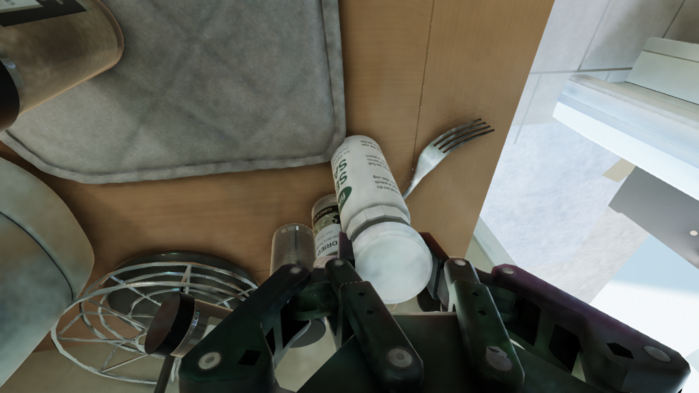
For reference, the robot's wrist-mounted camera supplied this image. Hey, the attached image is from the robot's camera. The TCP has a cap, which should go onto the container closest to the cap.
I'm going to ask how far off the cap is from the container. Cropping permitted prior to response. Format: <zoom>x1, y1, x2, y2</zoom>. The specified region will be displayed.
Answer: <zoom>330, 160, 480, 310</zoom>
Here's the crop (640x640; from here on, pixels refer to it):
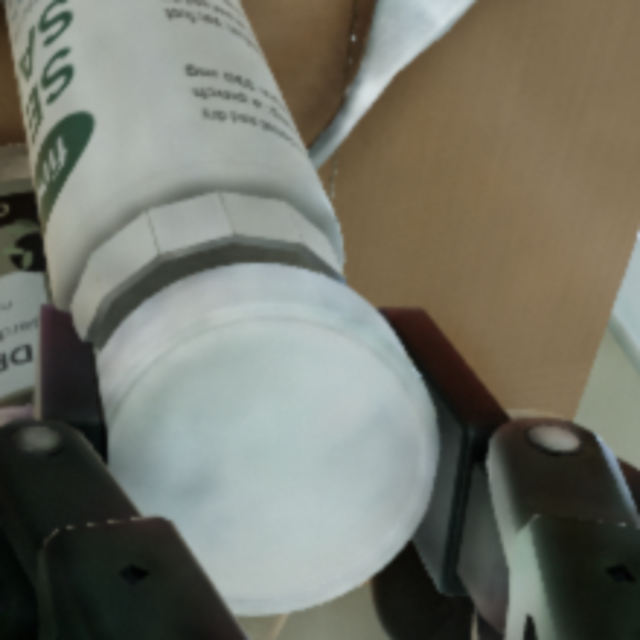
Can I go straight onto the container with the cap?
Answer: Not yet. Tilt the cap's rear end 21° further from the camera, pivoting on its leading end. Move the cap 4 mm nearer to the camera. Then push it straight on.
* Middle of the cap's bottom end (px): (249, 415)
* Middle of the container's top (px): (218, 338)
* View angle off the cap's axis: 31°
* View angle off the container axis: 49°
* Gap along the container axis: 10 mm
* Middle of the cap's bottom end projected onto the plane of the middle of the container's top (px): (230, 358)
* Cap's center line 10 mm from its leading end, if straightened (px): (270, 481)
